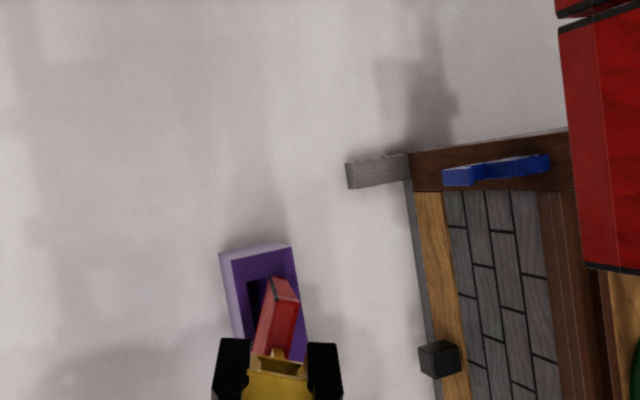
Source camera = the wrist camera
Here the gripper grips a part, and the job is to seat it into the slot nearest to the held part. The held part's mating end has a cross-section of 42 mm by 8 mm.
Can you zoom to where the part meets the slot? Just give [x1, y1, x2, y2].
[190, 160, 430, 400]
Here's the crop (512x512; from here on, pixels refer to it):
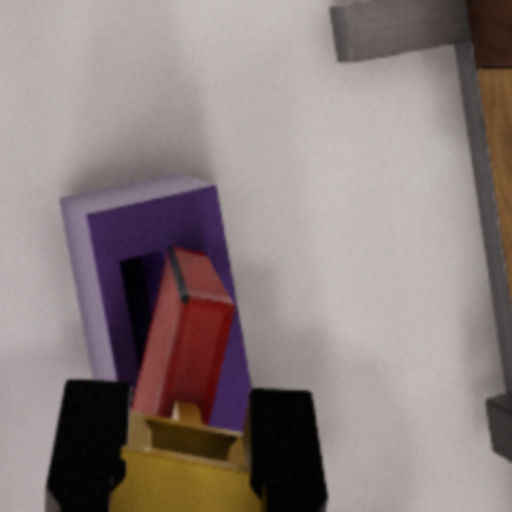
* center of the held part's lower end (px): [164, 349]
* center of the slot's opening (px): [159, 356]
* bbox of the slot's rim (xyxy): [119, 250, 198, 463]
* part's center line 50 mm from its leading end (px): [173, 411]
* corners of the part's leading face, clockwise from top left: [168, 244], [206, 252], [160, 455], [121, 448]
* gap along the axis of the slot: 3 mm
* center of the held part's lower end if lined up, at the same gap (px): [163, 360]

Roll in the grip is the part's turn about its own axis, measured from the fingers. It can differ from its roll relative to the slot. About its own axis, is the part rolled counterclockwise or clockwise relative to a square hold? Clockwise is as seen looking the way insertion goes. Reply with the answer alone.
clockwise

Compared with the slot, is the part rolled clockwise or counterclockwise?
clockwise

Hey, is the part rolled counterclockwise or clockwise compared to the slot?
clockwise

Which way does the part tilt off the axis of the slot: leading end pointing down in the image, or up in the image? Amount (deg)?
down, 2 degrees

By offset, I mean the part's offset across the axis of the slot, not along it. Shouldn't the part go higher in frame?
No

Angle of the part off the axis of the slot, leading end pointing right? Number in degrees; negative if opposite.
13

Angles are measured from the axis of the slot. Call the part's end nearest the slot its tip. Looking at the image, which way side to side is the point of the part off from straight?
Right
